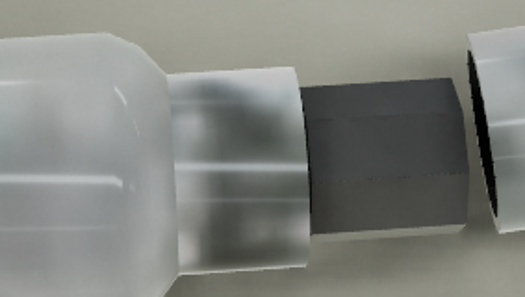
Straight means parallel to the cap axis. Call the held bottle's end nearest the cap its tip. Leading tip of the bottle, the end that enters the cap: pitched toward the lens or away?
Away
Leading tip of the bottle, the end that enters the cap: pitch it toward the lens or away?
Toward the lens
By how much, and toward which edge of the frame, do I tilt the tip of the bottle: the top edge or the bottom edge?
5° toward the top edge
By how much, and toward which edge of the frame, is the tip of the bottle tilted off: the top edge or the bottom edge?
5° toward the bottom edge
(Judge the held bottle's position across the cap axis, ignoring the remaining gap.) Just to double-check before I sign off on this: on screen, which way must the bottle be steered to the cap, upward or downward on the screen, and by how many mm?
Upward, 2.2 mm
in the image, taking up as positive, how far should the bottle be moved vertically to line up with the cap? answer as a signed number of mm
+2.2 mm
